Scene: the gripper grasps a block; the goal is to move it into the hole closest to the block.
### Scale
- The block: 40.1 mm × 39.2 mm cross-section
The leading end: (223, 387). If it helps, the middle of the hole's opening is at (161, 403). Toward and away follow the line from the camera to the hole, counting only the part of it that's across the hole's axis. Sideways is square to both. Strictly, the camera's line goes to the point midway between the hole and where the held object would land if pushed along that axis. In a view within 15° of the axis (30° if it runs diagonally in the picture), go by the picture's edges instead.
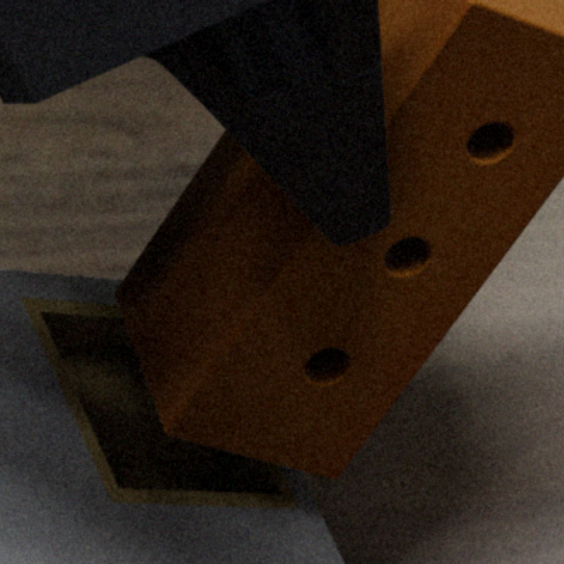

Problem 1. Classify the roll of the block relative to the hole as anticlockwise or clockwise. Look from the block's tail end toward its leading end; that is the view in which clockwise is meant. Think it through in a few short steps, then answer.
Across its leading end, its midline runs from (137, 363) to (307, 410)
Matched to the hole, that would run from (146, 381) to (298, 393)
So it's rolled about 14° clockwise
Final answer: Clockwise

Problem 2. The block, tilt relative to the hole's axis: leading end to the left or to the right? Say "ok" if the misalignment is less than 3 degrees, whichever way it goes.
Right

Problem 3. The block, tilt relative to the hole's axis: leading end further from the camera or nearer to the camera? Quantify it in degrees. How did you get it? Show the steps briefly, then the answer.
If it were straight, the block would be seen about 55° from end-on
It's seen about 61° from end-on
Its tail end leans 61 - 55 = 6° further from the camera, so its leading end points nearer to the camera
Final answer: Nearer, 6 degrees

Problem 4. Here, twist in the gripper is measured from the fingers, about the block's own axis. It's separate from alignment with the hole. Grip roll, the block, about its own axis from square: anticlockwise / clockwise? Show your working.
Across its leading end, its midline runs from (137, 363) to (307, 410)
Square in the fingers, that would run from (133, 341) to (312, 432)
So it's rolled about 19° anticlockwise
Final answer: Anticlockwise

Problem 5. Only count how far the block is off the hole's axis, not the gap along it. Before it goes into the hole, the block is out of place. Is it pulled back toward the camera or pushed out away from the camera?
Pushed out

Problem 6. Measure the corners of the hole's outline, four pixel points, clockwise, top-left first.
(40, 312), (200, 324), (280, 494), (119, 488)

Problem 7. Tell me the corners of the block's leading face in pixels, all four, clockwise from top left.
(111, 294), (279, 342), (337, 482), (163, 435)

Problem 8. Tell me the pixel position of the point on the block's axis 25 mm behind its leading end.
(292, 291)

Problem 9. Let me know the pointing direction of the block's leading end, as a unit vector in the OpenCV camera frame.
[-0.51, 0.72, 0.48]

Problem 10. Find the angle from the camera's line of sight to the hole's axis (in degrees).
54 degrees

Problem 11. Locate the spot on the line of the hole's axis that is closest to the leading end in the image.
(183, 378)

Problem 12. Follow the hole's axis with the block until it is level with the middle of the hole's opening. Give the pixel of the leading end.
(201, 411)
